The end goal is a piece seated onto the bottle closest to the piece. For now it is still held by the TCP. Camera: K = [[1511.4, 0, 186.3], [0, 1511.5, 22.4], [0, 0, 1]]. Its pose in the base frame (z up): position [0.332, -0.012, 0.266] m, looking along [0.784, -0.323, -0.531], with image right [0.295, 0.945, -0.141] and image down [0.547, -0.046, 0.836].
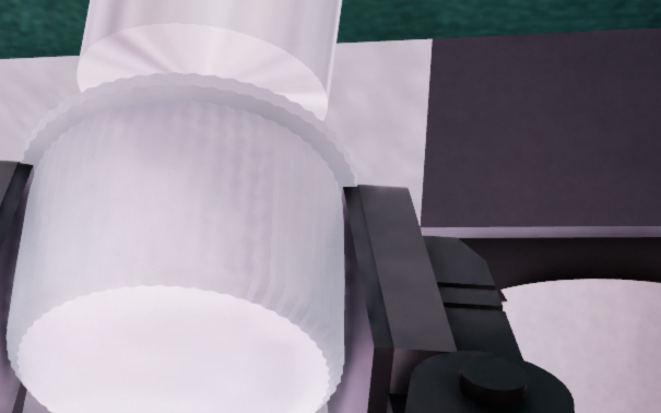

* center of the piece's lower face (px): [188, 185]
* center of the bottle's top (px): [201, 95]
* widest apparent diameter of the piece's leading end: 337 px
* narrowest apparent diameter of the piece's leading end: 207 px
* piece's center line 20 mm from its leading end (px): [174, 355]
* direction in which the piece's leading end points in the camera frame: [0.07, -0.72, 0.69]
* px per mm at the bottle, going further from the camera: 4.8
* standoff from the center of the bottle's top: 8 mm
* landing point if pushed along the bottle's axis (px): [198, 117]
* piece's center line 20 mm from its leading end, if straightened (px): [158, 371]
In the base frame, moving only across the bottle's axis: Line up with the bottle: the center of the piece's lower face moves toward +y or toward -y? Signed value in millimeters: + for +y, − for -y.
2
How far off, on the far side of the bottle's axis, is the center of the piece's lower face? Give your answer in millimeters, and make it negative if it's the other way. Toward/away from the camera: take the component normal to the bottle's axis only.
5
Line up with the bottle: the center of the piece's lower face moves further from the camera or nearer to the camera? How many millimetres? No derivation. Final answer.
nearer, 5 mm
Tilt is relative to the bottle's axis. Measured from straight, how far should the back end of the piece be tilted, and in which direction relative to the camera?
12°, away from the camera
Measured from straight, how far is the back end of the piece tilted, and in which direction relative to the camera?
12°, toward the camera
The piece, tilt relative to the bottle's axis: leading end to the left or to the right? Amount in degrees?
left, 3 degrees
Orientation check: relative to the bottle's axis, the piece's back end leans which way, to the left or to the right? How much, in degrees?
right, 3 degrees
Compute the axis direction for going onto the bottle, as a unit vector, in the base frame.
[0.00, 0.00, -1.00]
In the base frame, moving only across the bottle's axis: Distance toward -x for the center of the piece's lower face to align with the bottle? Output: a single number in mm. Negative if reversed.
4
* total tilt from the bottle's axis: 12 degrees
